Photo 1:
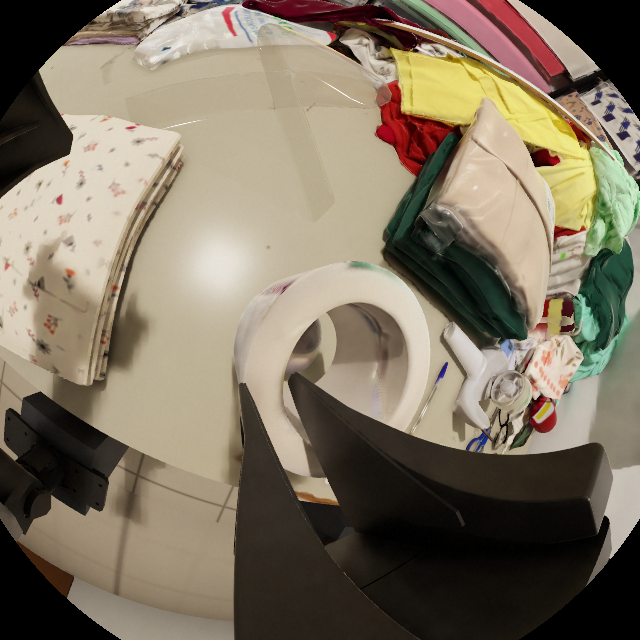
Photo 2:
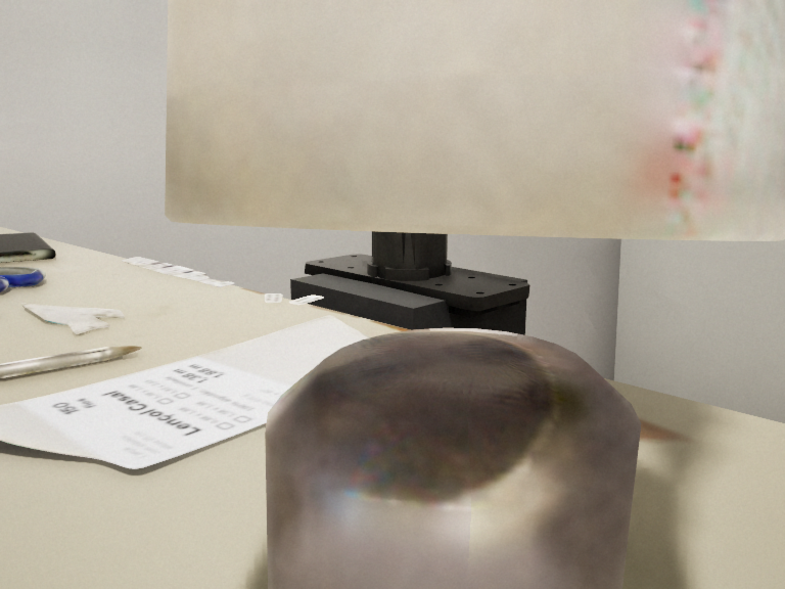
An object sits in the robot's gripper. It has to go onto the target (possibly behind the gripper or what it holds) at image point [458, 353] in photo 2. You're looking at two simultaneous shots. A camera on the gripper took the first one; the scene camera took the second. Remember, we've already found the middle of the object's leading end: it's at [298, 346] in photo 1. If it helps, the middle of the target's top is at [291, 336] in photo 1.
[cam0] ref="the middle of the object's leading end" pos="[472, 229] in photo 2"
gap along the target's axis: 23.4 mm
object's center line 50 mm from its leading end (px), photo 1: [320, 359]

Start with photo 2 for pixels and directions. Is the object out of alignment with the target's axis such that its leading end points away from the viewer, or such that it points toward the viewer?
toward
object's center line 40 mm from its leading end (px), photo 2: [480, 22]
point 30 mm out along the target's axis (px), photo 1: [300, 337]

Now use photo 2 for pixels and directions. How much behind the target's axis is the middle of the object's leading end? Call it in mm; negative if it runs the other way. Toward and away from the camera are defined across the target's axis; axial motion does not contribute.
8.3

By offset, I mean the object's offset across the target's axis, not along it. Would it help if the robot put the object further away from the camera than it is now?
No

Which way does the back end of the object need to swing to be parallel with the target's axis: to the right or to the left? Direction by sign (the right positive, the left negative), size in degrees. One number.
-0.8
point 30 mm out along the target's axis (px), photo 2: [462, 199]
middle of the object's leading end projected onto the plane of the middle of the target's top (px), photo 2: [468, 341]
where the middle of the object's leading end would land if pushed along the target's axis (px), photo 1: [290, 345]
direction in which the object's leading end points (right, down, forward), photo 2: [-0.03, 0.99, 0.10]
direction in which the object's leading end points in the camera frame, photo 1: [-0.38, -0.09, 0.92]
